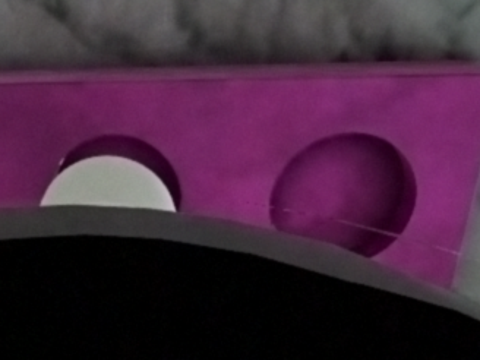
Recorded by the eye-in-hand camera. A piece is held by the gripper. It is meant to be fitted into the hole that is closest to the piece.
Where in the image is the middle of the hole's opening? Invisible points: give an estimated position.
[114, 200]

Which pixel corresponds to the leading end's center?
[107, 223]

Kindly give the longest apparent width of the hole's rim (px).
131 px

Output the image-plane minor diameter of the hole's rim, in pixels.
125 px

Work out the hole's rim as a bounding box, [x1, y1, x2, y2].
[50, 134, 181, 260]

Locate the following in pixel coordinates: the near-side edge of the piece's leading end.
[129, 158]

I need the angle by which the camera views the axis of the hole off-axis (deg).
19.5°

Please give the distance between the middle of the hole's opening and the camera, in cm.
21.0 cm

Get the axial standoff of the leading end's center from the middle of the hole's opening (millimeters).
17 mm

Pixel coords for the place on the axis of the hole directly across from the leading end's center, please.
[108, 217]

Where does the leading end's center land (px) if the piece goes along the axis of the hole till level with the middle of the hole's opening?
[113, 205]

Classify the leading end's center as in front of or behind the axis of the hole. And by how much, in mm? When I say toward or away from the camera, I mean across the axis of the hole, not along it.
Behind, 2 mm

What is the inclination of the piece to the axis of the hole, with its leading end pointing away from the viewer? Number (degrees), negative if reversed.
1.9

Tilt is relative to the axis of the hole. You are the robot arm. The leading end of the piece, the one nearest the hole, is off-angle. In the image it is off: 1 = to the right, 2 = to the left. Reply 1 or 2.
2

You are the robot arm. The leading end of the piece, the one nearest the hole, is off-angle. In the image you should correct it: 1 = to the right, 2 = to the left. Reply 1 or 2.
1
